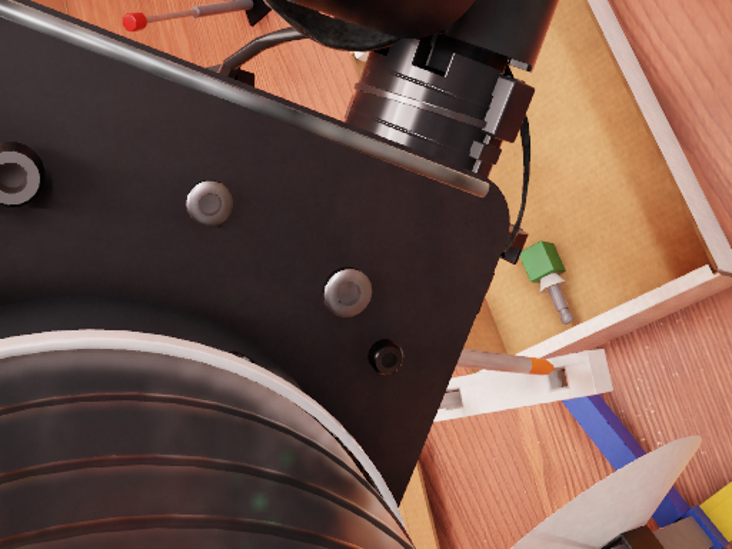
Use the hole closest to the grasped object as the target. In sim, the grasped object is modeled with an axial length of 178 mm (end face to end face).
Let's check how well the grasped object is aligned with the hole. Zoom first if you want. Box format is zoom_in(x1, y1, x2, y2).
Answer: zoom_in(480, 290, 630, 440)
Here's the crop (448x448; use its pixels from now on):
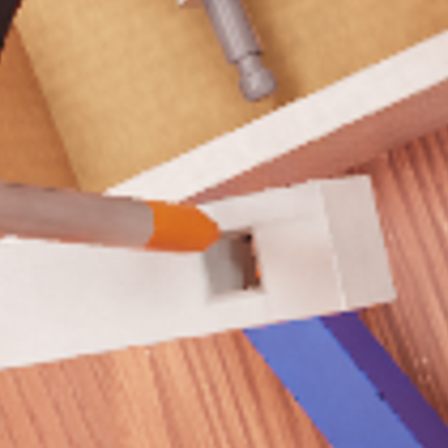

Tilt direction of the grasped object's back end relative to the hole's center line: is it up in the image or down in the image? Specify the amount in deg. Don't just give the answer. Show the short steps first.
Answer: Leading end at (211, 232)
20 mm back along its center line: (98, 219)
If it were straight, that would be at (124, 238)
The difference has a component of 20.9 px up in the image
At about 10.04 px/mm, that's 20.9 / 10.04 = 2.1 mm
Its back end leans asin(2.1 / 20) = 6° that way, so its leading end points down in the image
Final answer: Up, 6°

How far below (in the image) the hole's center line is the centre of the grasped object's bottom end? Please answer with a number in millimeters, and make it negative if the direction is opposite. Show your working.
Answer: Leading end at (211, 232), hole at (228, 265)
Gap along the axis ≈ 4.3 mm
Pushed straight in, it lands at (229, 231)
Its miss has a component of 34.3 px up in the image
Scale that way ≈ 9.4 px/mm
Offset = 34.3 / 9.4 = 3.6 mm
Final answer: -3.6

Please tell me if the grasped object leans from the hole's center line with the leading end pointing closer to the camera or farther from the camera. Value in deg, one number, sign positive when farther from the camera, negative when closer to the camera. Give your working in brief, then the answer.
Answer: Leading end at (211, 232)
20 mm back along its center line: (98, 219)
If it were straight, that would be at (124, 238)
The difference has a component of 24.6 px farther from the camera
At about 8.96 px/mm, that's 24.6 / 8.96 = 2.7 mm
Its back end leans asin(2.7 / 20) = 8° that way, so its leading end points closer to the camera
Final answer: -8

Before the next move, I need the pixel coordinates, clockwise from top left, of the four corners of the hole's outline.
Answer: (196, 242), (249, 231), (261, 289), (208, 299)

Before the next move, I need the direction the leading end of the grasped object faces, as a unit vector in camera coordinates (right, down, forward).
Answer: [0.71, 0.14, 0.69]

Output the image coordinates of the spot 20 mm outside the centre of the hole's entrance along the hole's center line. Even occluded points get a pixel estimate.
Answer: (143, 273)

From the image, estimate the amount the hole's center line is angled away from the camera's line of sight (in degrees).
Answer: 25°
